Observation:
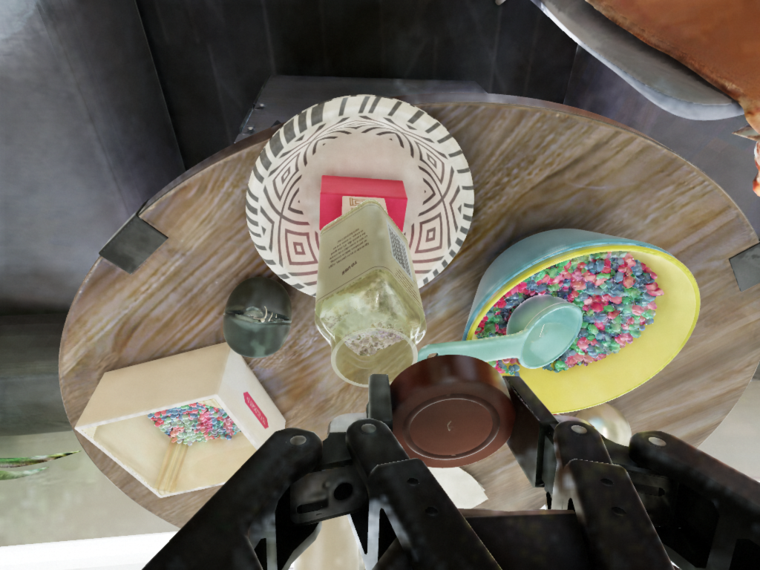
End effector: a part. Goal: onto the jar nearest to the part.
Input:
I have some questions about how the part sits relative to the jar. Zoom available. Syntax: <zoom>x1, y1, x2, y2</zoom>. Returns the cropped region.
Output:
<zoom>220, 120, 590, 490</zoom>
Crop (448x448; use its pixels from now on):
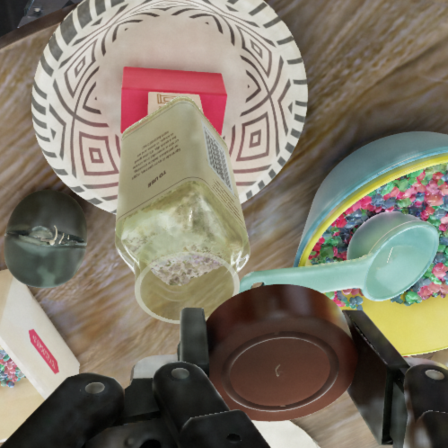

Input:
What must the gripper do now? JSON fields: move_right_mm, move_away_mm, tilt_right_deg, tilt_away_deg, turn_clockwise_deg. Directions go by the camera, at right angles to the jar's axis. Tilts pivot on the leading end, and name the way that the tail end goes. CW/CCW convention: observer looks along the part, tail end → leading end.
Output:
{"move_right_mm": -25.4, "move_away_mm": 9.7, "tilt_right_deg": 2, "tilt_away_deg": 5, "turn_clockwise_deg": 0}

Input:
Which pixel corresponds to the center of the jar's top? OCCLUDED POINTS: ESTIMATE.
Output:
(187, 289)

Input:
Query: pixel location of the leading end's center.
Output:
(273, 340)

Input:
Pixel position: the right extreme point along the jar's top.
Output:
(239, 282)

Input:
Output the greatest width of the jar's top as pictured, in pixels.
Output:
105 px

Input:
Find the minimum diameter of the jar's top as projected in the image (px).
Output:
72 px

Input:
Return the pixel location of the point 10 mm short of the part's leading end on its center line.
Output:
(278, 366)

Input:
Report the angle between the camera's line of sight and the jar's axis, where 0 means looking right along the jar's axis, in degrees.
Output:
48°

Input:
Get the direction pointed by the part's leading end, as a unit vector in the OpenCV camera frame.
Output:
[-0.03, -0.54, 0.84]

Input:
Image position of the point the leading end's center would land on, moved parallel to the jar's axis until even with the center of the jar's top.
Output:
(254, 260)

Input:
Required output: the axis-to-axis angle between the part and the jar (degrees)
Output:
6°
